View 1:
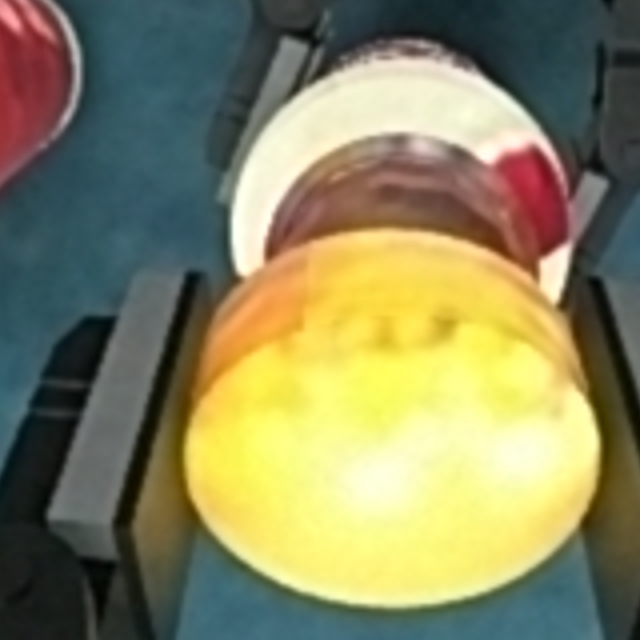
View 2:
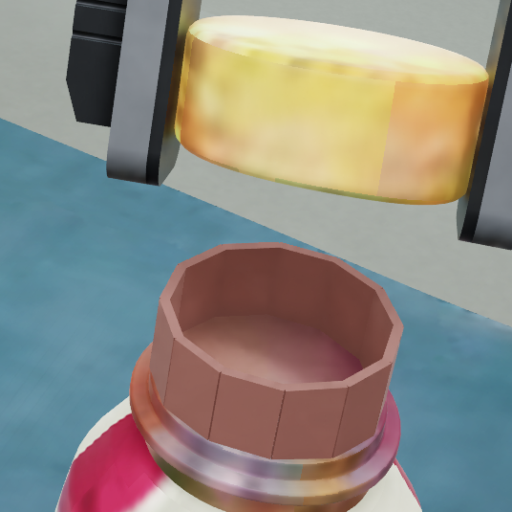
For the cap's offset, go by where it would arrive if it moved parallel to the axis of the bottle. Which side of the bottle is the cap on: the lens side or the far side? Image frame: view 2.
the far side
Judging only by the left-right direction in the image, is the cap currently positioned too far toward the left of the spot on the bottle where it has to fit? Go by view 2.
No
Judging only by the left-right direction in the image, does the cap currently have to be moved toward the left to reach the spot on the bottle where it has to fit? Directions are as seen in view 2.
Yes
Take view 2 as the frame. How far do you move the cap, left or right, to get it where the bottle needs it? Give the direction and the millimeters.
1.7 mm left
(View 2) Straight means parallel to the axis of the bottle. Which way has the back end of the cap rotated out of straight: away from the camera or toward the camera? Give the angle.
Away from the camera, 18.4°
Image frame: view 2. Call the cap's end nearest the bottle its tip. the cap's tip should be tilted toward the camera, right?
no
